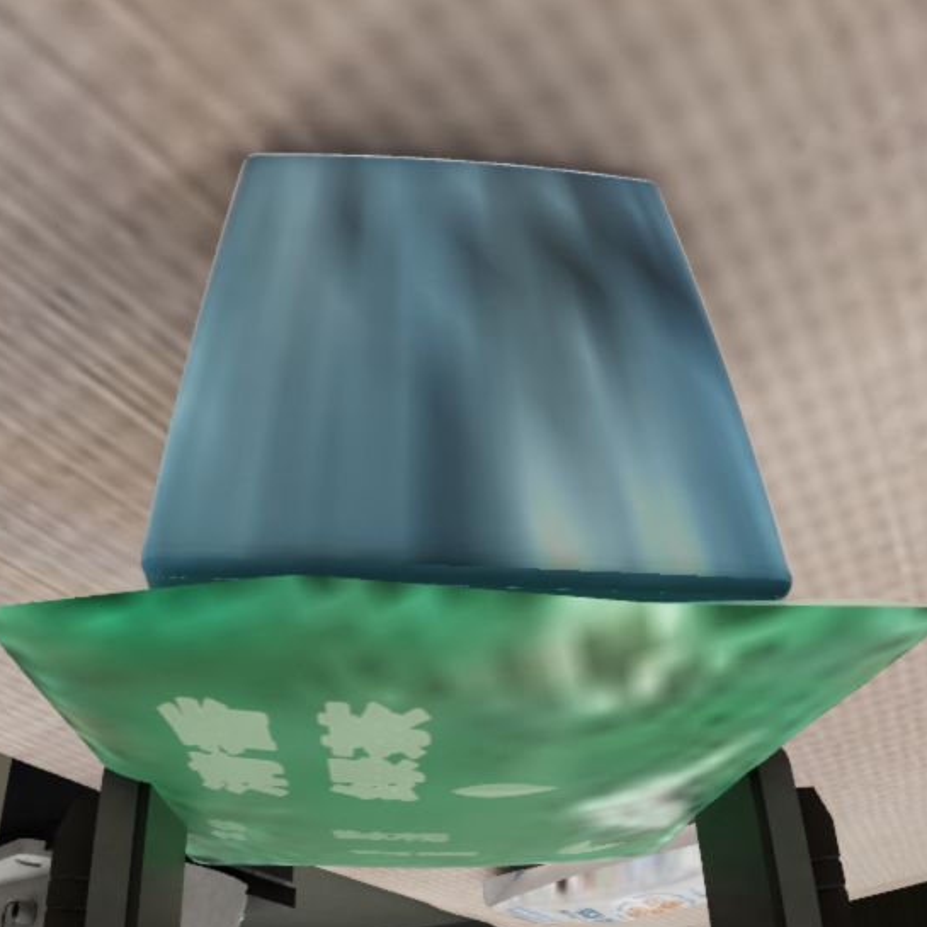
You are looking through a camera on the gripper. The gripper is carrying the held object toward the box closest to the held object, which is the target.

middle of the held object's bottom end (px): (445, 760)
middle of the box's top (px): (445, 738)
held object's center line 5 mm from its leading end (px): (446, 797)
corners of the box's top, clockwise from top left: (132, 564), (801, 586), (609, 825), (234, 819)
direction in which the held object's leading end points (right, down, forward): [-0.02, -0.87, 0.49]
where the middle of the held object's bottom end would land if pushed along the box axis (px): (444, 723)
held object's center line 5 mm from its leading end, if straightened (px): (445, 796)
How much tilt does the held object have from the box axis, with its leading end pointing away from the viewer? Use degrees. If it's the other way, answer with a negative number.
-2
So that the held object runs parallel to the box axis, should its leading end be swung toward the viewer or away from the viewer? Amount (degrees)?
away, 2°
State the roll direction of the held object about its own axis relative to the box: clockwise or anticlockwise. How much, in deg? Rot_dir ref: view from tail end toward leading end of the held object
0°
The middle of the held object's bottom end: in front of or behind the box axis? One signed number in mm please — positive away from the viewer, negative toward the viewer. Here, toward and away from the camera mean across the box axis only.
-5.0
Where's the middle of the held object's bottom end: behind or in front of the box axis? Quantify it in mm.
in front, 5.0 mm
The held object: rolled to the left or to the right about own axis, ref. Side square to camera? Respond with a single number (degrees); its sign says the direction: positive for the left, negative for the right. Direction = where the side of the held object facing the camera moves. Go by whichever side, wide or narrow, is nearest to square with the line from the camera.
-6
